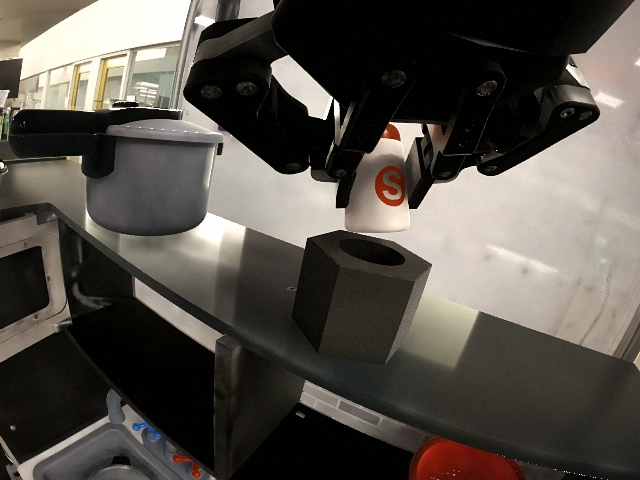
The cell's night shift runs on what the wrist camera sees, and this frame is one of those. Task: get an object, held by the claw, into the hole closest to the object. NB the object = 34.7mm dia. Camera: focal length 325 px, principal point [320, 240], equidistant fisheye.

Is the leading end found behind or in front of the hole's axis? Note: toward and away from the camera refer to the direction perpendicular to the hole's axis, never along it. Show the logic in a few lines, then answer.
Leading end at [377, 231], hole at [372, 251]
Gap along the axis ≈ 9.7 mm
Pushed straight in, it lands at [372, 248]
Its miss has a component of 3.1 px away from the viewer
Scale that way ≈ 0.54 px/mm
Offset = 3.1 / 0.54 = 5.7 mm
Answer: behind

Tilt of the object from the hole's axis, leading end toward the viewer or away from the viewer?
toward

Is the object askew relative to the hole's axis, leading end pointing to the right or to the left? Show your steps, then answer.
Leading end at [377, 231]
30 mm back along its center line: [375, 174]
If it were straight, that would be at [391, 175]
The difference has a component of 15.7 px to the left
At about 1.93 px/mm, that's 15.7 / 1.93 = 8.1 mm
Its back end leans asin(8.1 / 30) = 16° that way, so its leading end points to the right
Answer: right
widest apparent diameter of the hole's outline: 69 px
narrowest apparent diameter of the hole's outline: 21 px
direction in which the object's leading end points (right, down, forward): [0.03, 1.00, 0.09]
